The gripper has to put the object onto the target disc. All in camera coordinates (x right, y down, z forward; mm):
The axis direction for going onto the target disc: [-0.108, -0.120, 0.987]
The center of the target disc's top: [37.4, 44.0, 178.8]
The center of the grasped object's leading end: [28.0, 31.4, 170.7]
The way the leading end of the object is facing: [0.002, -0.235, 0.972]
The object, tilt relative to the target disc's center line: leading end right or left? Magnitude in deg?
right, 6°

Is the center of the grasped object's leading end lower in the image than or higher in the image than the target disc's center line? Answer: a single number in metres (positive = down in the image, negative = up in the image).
-0.0134

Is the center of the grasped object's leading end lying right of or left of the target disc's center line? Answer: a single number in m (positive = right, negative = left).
-0.0100

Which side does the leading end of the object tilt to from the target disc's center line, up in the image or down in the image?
up
